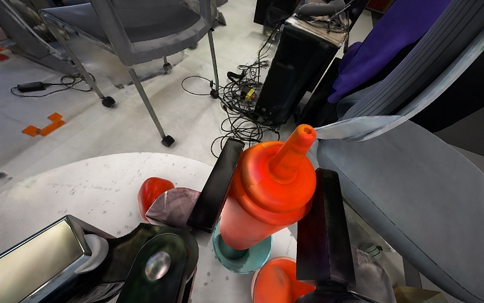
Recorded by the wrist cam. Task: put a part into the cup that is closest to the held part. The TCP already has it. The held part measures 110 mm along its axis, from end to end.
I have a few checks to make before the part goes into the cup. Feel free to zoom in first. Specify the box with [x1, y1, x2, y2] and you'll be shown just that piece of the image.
[170, 143, 330, 303]
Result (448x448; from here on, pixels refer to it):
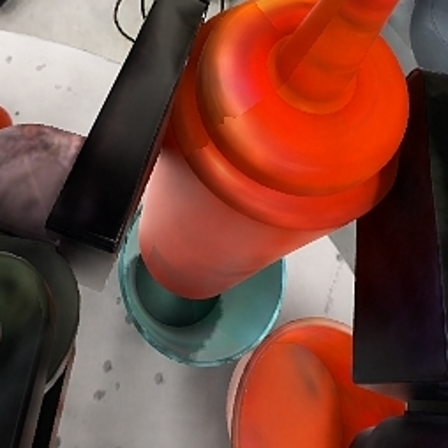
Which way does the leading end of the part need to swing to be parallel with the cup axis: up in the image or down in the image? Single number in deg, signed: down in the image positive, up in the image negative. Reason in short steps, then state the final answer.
Leading end at [196, 230]
50 mm back along its center line: [236, 195]
If it were straight, that would be at [234, 194]
The difference has a component of 0.5 px down in the image
At about 5.32 px/mm, that's 0.5 / 5.32 = 0.1 mm
Its rear end leans asin(0.1 / 50) = 0° that way
Answer: 0
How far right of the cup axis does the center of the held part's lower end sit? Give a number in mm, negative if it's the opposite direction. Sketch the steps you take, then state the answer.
Leading end at [196, 230], cup at [204, 262]
Gap along the axis ≈ 2.2 mm
Pushed straight in, it lands at [195, 231]
Its miss has a component of 8.9 px left
Scale that way ≈ 3.39 px/mm
Offset = 8.9 / 3.39 = 2.6 mm
Answer: -2.6
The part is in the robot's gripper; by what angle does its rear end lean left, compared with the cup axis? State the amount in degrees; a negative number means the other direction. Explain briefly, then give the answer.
Leading end at [196, 230]
50 mm back along its center line: [236, 195]
If it were straight, that would be at [234, 194]
The difference has a component of 2.9 px right
At about 4.93 px/mm, that's 2.9 / 4.93 = 0.6 mm
Its rear end leans asin(0.6 / 50) = 1° that way, so its leading end points left
Answer: -1
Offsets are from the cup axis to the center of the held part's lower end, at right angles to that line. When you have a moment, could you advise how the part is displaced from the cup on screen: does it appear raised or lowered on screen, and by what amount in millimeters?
Raised, 8.1 mm
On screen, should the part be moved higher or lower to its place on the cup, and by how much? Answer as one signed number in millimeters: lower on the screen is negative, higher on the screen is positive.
-8.1 mm
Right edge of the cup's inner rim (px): [282, 263]
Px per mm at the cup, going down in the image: 4.0
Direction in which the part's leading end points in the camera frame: [-0.17, 0.53, 0.83]
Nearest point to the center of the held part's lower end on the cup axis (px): [206, 262]
